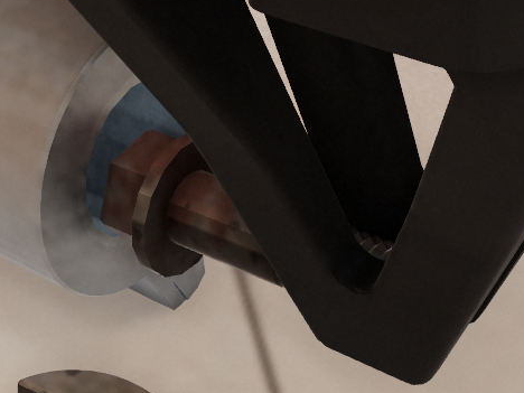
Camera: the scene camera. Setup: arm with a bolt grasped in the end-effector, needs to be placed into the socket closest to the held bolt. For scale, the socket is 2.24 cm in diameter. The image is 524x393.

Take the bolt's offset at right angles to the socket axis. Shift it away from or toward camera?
Away
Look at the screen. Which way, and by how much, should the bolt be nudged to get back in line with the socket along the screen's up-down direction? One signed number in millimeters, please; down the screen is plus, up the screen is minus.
-3.9 mm
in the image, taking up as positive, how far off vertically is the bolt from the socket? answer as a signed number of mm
-3.9 mm
